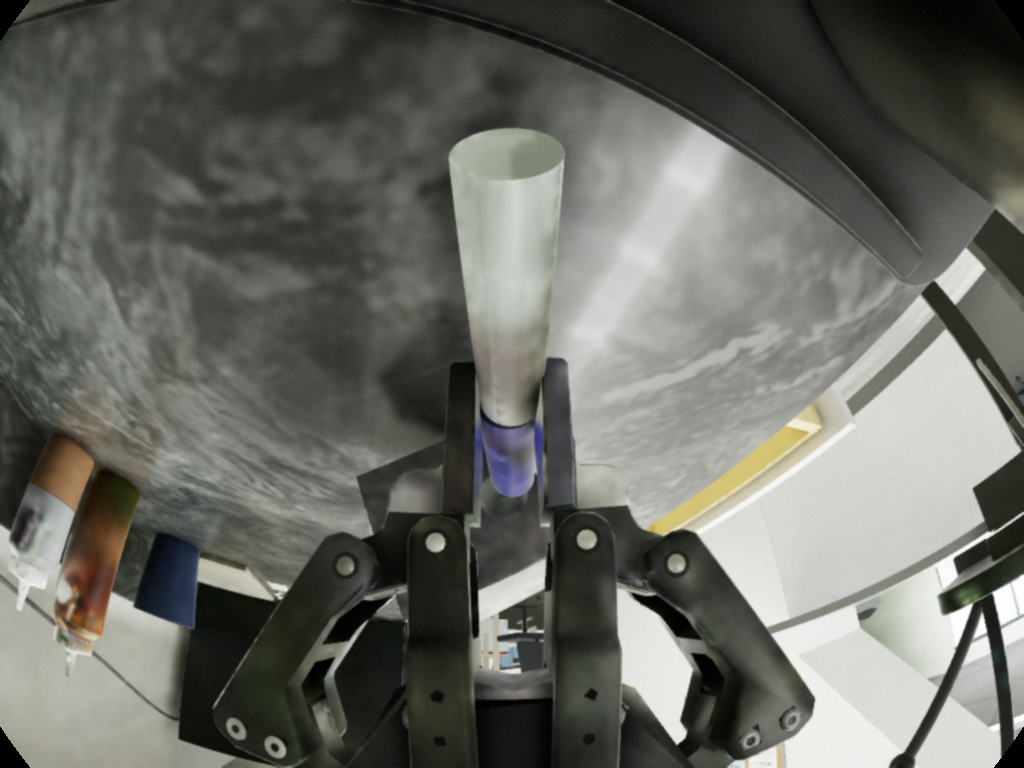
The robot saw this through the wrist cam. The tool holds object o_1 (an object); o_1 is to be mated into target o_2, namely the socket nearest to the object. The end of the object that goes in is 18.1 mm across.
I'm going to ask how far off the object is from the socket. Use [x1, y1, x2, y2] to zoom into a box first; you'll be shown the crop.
[410, 350, 610, 550]
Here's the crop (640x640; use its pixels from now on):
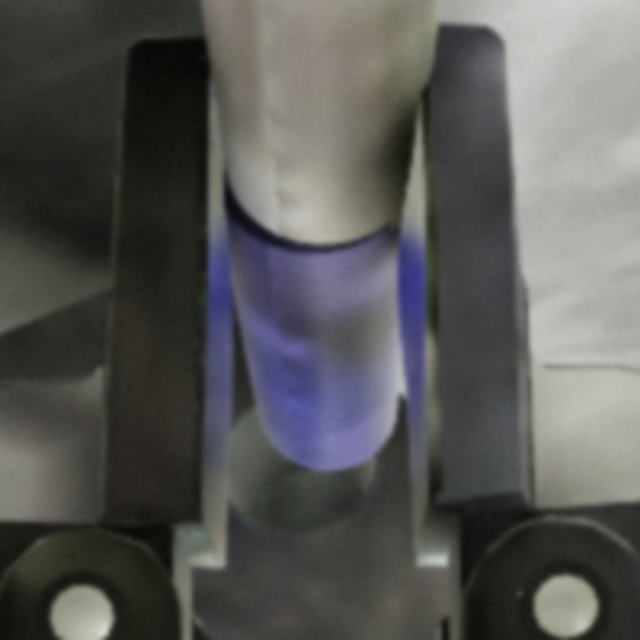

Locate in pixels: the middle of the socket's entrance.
(297,462)

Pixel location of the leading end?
(327,404)

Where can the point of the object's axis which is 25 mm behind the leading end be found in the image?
(318,331)

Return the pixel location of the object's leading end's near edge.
(339,471)

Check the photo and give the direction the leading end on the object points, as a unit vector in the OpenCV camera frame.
[0.04, 0.52, 0.85]

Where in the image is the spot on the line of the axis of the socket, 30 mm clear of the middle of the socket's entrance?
(276,354)

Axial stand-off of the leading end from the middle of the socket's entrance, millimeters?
15.6 mm

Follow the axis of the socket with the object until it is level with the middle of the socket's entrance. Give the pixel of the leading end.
(334,456)

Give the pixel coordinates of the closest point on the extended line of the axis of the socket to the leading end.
(287,410)

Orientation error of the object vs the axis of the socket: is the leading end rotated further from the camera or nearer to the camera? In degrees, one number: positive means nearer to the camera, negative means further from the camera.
-9

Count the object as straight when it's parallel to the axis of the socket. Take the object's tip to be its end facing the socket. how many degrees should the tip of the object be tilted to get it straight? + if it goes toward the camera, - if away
+9°

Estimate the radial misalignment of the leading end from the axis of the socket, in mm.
5.1

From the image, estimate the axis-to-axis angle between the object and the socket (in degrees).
9
